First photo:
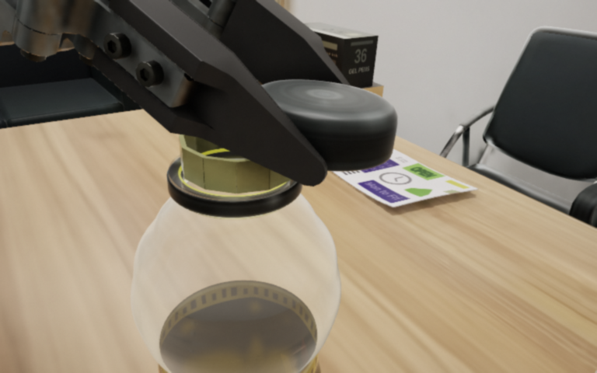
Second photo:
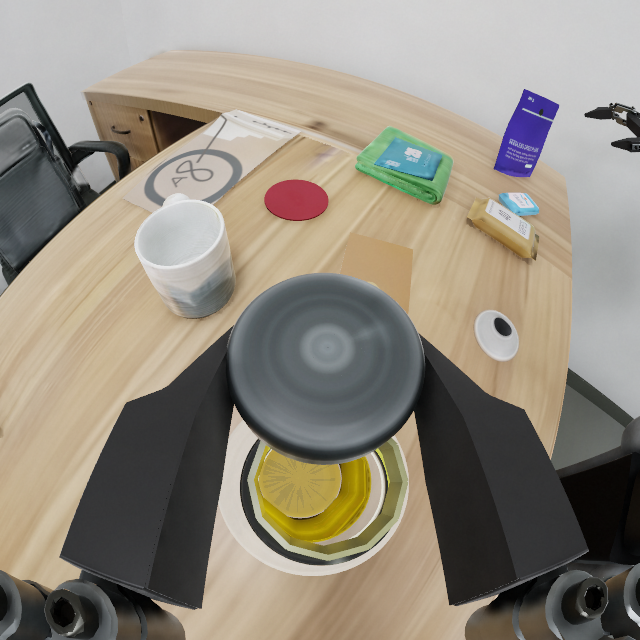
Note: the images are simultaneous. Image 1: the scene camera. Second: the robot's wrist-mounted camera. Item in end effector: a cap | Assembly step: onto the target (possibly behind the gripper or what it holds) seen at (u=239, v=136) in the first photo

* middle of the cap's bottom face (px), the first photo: (318, 141)
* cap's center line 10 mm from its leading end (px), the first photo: (322, 106)
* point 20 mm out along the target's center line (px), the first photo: (238, 69)
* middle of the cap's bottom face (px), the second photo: (324, 373)
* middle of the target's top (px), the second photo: (330, 483)
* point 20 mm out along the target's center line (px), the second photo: (347, 486)
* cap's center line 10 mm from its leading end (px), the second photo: (326, 355)
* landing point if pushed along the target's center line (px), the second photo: (322, 377)
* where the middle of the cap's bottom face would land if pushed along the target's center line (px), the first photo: (317, 151)
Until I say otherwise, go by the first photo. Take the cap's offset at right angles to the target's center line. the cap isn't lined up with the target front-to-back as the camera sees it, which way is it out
forward, toward the camera
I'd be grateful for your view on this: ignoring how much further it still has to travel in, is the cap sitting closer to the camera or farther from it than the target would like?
closer
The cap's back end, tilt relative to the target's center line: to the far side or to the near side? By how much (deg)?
2° to the far side
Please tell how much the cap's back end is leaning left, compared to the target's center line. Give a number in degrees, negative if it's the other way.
-4
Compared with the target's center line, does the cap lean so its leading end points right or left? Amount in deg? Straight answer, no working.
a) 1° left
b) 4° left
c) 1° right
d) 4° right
b
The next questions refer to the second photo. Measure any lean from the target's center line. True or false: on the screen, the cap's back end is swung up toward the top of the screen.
True
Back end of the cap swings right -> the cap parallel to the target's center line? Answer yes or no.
yes
